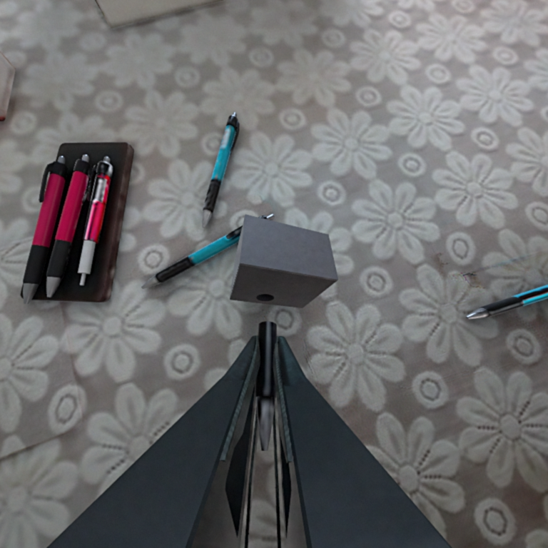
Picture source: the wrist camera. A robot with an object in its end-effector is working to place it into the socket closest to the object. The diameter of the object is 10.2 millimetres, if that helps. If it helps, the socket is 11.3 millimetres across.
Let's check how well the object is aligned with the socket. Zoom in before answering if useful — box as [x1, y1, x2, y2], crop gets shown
[190, 280, 350, 440]
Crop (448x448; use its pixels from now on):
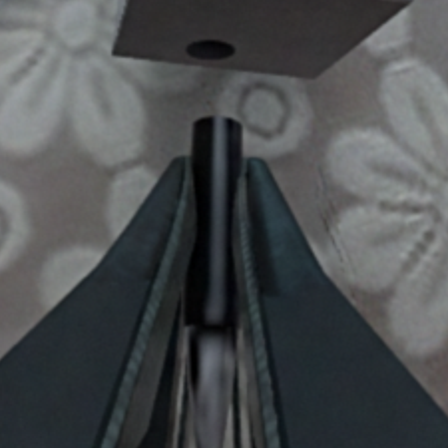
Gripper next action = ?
Swing the object's rear end 9° to the far side, pivoting on its leading end. Shift the object 0.2 cm left and 0.6 cm to the far side. Then slide it straight in.
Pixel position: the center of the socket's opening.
(210, 50)
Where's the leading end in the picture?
(216, 127)
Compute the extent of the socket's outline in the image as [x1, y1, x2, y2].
[185, 39, 235, 60]
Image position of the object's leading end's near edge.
(217, 115)
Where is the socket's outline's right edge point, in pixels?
(235, 50)
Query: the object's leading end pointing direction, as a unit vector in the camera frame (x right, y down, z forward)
[0.00, -0.76, 0.64]
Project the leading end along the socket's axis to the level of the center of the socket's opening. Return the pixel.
(218, 40)
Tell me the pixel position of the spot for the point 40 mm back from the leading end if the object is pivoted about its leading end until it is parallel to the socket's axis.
(213, 385)
